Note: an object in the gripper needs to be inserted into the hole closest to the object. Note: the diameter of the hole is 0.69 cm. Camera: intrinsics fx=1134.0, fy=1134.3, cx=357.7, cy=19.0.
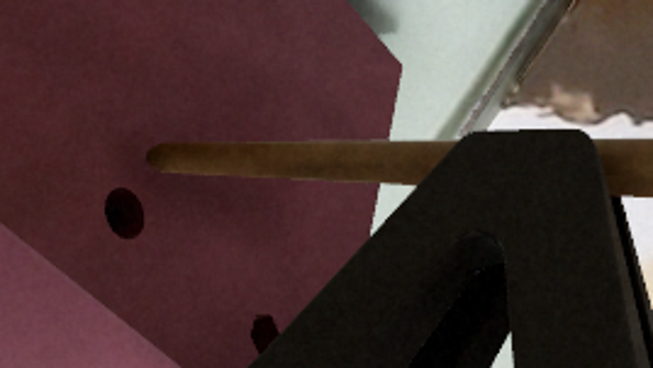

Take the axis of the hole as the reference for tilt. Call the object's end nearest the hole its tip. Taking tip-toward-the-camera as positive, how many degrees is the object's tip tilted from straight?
-5 degrees

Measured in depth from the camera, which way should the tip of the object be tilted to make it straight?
Toward the camera

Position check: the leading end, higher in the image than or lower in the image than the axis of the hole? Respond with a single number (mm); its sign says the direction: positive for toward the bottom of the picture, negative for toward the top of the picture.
-6

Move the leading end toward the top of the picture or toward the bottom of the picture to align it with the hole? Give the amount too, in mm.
Down, 6 mm

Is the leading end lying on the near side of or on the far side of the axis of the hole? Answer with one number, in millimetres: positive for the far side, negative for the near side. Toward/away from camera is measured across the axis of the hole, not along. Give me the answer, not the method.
7

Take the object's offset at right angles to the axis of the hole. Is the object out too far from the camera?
Yes

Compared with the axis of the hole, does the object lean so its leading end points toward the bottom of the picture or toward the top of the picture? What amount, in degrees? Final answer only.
Up, 16°

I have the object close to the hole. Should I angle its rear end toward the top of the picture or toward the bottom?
Top

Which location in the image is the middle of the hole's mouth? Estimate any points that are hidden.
(124, 213)

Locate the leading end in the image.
(153, 157)

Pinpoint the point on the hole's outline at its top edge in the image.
(115, 187)

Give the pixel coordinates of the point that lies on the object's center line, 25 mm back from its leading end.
(301, 160)

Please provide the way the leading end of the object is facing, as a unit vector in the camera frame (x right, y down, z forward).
[-0.83, 0.05, 0.56]

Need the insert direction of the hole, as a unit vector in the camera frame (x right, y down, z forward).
[-0.80, 0.34, 0.49]

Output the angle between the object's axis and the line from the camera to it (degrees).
46°

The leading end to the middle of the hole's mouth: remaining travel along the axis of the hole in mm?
2 mm

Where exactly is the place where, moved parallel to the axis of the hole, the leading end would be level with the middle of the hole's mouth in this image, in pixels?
(144, 160)

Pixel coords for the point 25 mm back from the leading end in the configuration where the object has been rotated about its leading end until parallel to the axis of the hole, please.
(296, 100)

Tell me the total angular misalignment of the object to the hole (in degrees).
17°
